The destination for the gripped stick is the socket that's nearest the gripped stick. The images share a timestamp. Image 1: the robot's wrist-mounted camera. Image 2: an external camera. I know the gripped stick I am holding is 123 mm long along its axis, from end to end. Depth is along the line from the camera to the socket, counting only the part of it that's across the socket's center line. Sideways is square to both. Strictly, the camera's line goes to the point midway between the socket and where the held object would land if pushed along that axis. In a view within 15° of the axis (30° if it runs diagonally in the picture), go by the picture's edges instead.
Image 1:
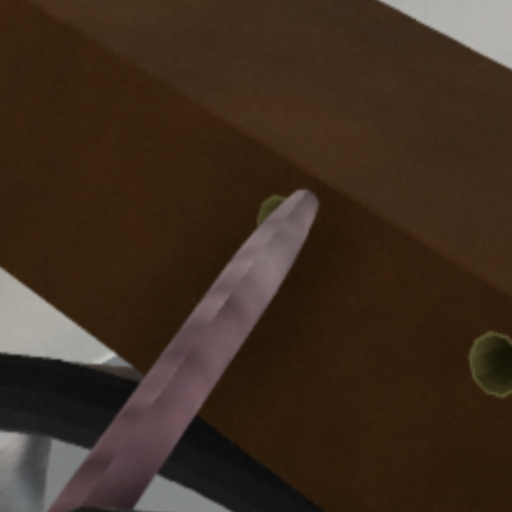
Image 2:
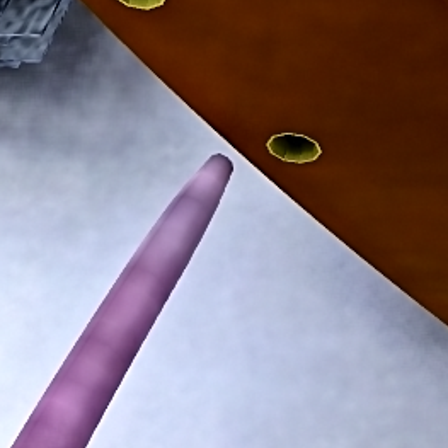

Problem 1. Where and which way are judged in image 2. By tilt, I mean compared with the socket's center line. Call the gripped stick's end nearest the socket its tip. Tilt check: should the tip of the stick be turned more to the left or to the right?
left
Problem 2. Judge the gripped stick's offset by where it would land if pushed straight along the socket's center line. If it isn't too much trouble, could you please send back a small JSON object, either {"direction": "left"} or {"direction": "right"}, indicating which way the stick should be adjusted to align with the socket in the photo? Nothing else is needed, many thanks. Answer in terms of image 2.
{"direction": "right"}
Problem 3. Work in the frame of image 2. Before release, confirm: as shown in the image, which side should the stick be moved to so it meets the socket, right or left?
Right
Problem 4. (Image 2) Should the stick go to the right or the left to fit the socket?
It should go to the right.
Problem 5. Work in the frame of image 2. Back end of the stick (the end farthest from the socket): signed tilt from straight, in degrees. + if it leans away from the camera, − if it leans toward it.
-24.6°
